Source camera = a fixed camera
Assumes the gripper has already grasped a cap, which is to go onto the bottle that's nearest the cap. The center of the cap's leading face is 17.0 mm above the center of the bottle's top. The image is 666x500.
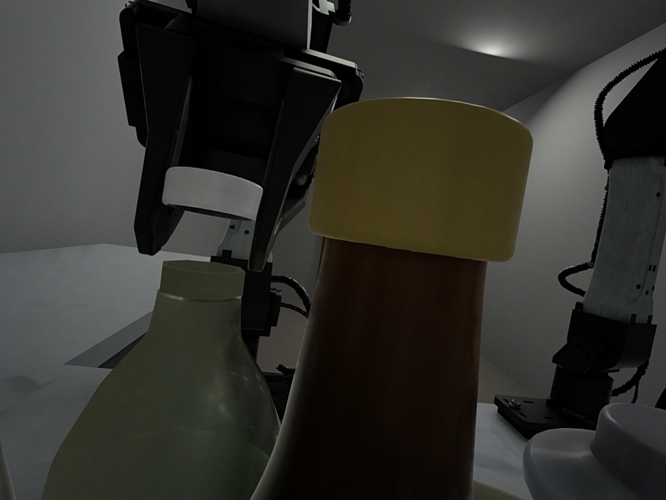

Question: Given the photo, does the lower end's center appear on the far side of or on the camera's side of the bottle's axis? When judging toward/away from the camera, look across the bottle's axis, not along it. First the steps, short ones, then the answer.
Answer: Lower end at (211, 213), bottle at (204, 266)
Gap along the axis ≈ 17.0 mm
Pushed straight on, it lands at (205, 263)
Its miss has a component of 2.7 px away from the camera
Scale that way ≈ 0.44 px/mm
Offset = 2.7 / 0.44 = 6.1 mm
Final answer: Far side
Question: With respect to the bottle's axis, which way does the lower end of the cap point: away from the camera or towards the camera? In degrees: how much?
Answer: Towards, 4 degrees
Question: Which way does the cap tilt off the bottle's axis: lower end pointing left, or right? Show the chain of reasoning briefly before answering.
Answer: Lower end at (211, 213)
10 mm back along its center line: (216, 184)
If it were straight, that would be at (215, 183)
The difference has a component of 1.3 px right
At about 3.18 px/mm, that's 1.3 / 3.18 = 0.4 mm
Its rear end leans asin(0.4 / 10) = 2° that way, so its lower end points left
Final answer: Left
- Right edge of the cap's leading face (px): (258, 222)
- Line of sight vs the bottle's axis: 81 degrees
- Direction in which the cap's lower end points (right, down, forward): [-0.16, 0.99, -0.02]
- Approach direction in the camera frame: [-0.14, 0.99, 0.06]
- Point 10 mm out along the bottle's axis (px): (208, 235)
